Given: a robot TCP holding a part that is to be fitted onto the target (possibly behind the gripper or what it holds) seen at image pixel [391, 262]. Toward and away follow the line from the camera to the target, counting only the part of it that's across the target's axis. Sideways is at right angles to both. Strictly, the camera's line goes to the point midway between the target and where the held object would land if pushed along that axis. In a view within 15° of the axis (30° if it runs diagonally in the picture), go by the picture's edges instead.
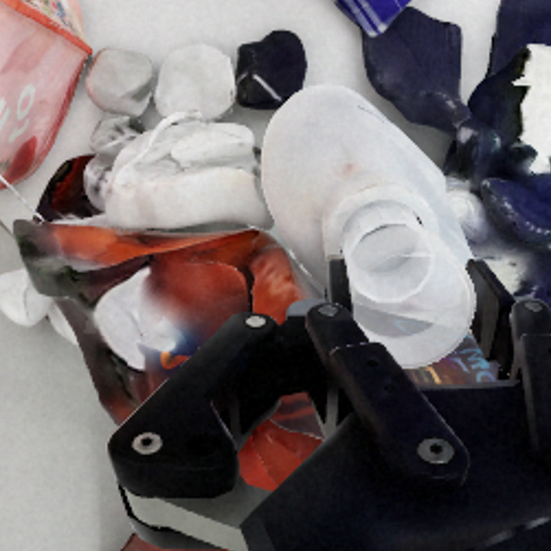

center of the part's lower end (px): (400, 285)
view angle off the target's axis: 24°
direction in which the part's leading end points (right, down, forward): [-0.01, -0.20, 0.98]
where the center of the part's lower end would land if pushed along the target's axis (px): (388, 255)
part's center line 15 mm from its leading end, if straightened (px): (408, 303)
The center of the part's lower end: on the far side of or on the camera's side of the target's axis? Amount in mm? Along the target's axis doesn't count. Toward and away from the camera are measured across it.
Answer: 4 mm to the camera's side
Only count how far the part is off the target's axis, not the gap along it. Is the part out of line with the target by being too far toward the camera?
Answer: Yes
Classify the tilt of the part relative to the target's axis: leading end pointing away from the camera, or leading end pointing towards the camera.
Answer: away
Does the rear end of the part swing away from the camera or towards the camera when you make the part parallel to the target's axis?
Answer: away
